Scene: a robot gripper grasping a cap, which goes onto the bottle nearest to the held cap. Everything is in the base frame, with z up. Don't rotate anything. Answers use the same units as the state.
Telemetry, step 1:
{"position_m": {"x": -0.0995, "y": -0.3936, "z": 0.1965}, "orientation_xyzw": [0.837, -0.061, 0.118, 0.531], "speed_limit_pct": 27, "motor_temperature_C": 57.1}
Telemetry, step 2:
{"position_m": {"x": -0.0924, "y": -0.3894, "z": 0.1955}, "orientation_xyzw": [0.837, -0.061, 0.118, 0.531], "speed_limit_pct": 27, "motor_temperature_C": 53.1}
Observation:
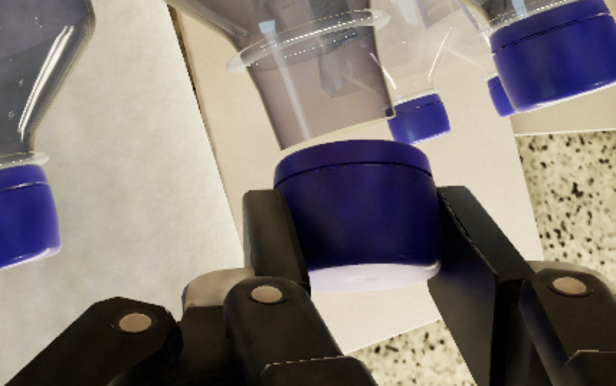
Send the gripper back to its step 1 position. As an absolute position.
{"x": -0.0995, "y": -0.3936, "z": 0.1965}
